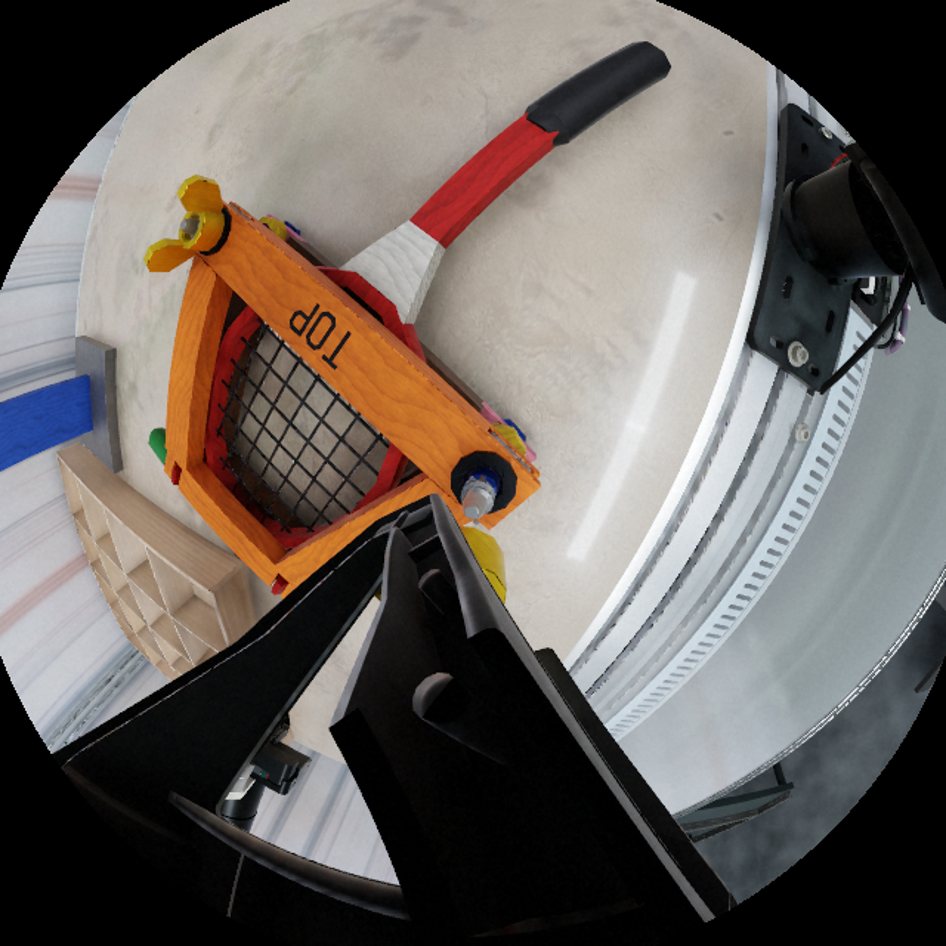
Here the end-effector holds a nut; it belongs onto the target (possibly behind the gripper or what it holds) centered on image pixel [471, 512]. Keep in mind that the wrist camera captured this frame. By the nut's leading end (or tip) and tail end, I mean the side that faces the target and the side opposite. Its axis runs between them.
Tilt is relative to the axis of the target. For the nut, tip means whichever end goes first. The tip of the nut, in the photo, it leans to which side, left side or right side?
left
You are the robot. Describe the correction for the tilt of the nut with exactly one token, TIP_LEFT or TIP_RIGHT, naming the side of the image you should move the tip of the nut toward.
TIP_RIGHT
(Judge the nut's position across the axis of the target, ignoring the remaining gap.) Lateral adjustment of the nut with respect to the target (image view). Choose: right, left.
Left
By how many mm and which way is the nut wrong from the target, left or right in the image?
2 mm right
